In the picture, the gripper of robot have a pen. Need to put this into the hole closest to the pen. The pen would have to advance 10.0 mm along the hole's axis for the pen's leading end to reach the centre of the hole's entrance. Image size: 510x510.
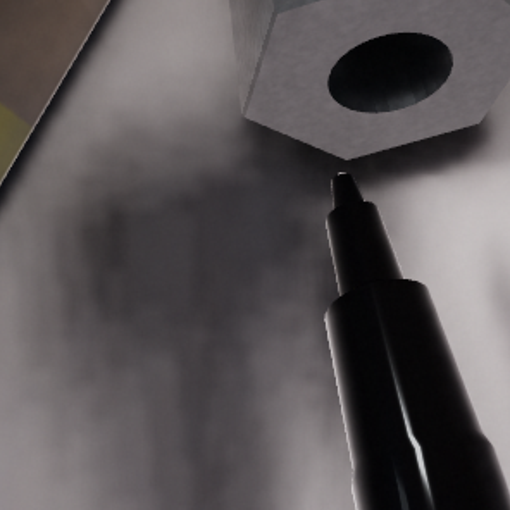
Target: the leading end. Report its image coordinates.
(339, 172)
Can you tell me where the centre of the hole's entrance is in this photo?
(390, 75)
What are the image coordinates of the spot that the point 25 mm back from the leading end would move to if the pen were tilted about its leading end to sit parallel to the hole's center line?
(397, 437)
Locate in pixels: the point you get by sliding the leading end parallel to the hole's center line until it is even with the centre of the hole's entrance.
(323, 97)
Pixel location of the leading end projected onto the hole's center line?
(413, 149)
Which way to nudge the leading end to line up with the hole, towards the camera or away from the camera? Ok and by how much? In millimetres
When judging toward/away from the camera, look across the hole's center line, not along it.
towards, 1.2 mm
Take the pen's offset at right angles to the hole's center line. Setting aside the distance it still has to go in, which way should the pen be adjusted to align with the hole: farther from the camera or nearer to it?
Nearer
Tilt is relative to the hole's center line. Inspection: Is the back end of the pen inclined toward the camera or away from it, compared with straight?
The back end is inclined 4° toward the camera.
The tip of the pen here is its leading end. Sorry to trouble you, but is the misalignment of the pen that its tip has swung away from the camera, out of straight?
Yes
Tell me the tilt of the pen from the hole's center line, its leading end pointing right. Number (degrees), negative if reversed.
-3
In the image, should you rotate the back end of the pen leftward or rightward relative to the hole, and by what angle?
Leftward, 3°
